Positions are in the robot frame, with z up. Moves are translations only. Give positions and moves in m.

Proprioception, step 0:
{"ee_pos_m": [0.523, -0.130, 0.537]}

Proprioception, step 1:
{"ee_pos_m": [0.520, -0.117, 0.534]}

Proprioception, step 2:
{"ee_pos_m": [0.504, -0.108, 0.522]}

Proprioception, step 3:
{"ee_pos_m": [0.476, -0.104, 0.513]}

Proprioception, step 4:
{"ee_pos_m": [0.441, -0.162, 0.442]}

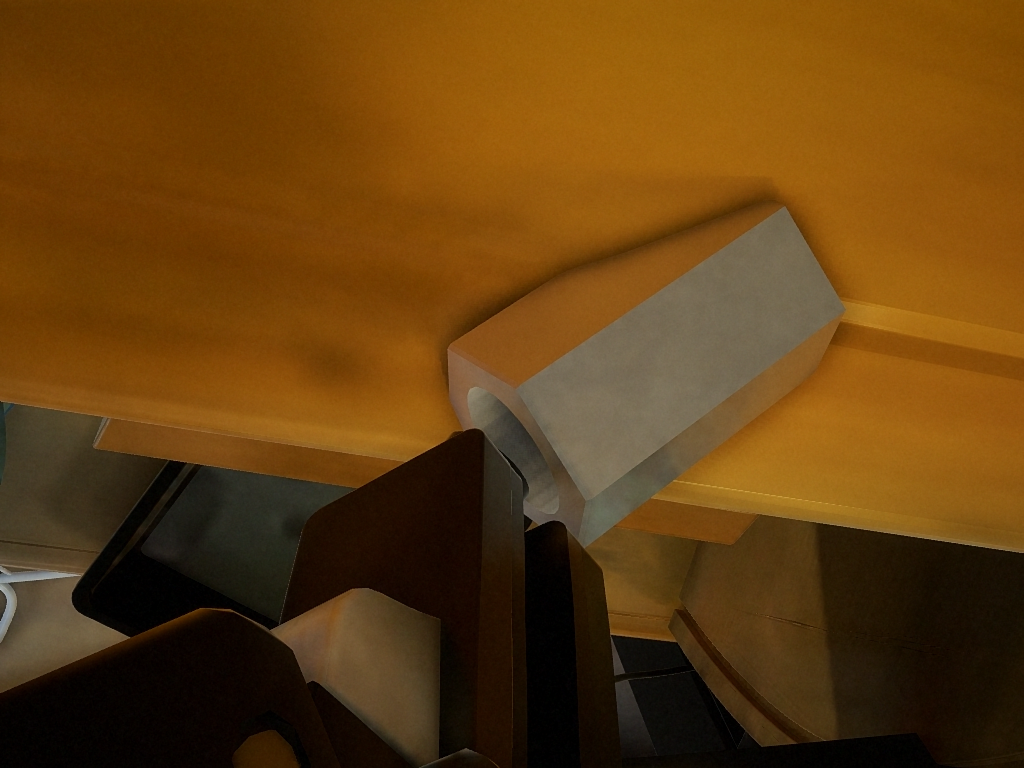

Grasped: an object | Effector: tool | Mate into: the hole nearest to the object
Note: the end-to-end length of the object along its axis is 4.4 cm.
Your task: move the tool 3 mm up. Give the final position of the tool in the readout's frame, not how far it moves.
[0.441, -0.162, 0.445]
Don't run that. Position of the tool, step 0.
[0.523, -0.130, 0.537]
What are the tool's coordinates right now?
[0.441, -0.162, 0.442]
